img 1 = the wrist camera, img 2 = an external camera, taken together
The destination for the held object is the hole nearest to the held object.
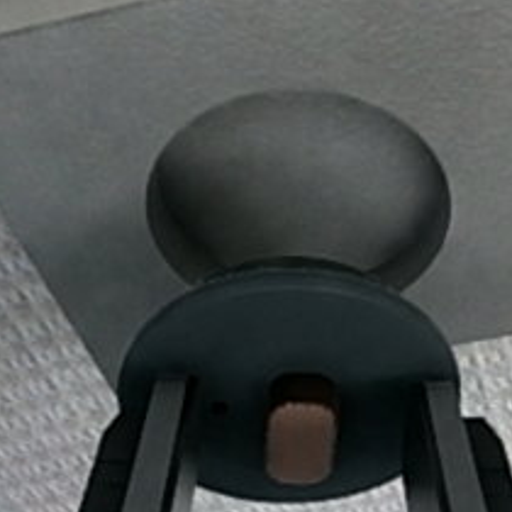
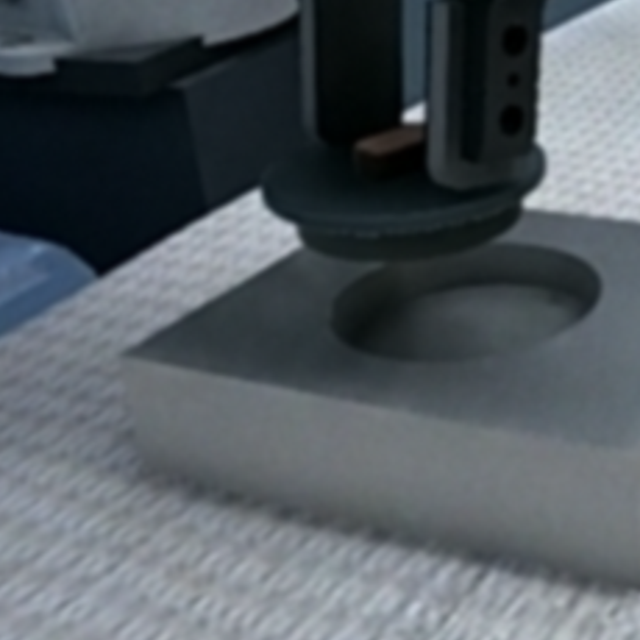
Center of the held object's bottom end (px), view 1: (292, 349)
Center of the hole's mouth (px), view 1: (298, 216)
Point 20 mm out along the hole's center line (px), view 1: (295, 288)
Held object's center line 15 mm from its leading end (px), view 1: (290, 419)
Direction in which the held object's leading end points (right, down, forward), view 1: [-0.03, -0.53, 0.85]
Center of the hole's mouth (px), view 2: (466, 296)
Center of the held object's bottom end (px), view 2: (411, 218)
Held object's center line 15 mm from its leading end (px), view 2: (404, 153)
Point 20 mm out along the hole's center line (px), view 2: (456, 217)
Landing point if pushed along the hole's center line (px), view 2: (425, 316)
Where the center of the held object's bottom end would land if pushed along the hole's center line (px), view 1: (296, 259)
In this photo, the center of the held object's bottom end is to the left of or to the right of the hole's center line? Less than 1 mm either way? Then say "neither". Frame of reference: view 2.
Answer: Left
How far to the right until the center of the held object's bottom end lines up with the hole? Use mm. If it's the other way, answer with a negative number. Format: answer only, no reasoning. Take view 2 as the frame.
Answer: 9.9
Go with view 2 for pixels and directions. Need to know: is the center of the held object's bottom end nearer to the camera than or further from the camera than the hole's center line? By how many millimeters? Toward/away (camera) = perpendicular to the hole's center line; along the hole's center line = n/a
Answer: Nearer, 7.1 mm
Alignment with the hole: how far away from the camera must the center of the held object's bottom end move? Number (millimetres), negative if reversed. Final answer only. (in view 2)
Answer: 7.1
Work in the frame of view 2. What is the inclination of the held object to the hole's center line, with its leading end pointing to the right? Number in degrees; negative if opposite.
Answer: -1
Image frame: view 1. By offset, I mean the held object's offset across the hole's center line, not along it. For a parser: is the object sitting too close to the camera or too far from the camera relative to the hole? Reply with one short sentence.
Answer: It is too far from the camera.
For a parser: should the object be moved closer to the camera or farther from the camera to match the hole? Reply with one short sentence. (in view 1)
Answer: It should be moved closer to the camera.
